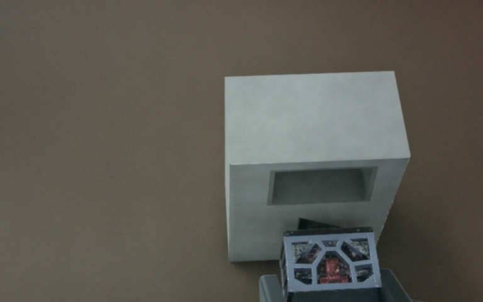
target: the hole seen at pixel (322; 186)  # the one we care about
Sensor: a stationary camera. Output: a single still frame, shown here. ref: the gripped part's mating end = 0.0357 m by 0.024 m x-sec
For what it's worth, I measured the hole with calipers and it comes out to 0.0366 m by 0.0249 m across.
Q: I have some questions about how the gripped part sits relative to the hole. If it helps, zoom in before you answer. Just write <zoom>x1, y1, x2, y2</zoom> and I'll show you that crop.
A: <zoom>220, 102, 420, 302</zoom>
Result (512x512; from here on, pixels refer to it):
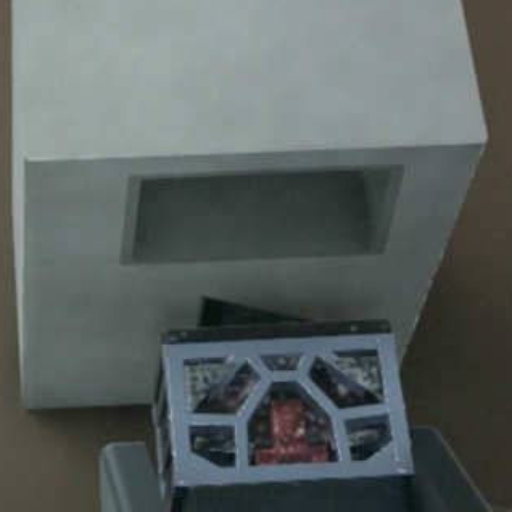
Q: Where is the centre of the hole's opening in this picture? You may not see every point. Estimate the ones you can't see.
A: [261, 216]
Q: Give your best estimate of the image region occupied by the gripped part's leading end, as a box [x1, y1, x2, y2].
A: [150, 315, 395, 390]
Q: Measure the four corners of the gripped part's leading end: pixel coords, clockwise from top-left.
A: [160, 326], [395, 315], [372, 379], [150, 390]
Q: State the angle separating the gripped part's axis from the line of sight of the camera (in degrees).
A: 65 degrees
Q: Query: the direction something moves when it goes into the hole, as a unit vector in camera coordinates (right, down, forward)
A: [-0.06, -0.85, 0.52]
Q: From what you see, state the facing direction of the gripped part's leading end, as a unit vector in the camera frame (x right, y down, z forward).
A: [-0.06, -0.84, 0.53]
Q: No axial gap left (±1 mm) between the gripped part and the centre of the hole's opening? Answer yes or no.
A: no
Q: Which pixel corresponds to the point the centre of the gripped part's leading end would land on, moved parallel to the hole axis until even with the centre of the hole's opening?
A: [261, 287]
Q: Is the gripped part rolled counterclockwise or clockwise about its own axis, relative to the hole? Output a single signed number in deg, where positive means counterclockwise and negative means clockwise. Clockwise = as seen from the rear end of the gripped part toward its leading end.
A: 0
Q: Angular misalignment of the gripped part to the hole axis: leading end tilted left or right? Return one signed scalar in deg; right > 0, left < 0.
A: -1
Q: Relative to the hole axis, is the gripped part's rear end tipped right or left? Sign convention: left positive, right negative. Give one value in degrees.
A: -1
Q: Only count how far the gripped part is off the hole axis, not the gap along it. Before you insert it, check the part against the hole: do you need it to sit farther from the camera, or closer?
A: Closer
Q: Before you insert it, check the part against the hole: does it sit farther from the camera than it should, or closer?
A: Farther
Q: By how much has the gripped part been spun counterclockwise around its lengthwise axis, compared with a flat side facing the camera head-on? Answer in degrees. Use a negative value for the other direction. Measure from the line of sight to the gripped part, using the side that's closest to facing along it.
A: -10
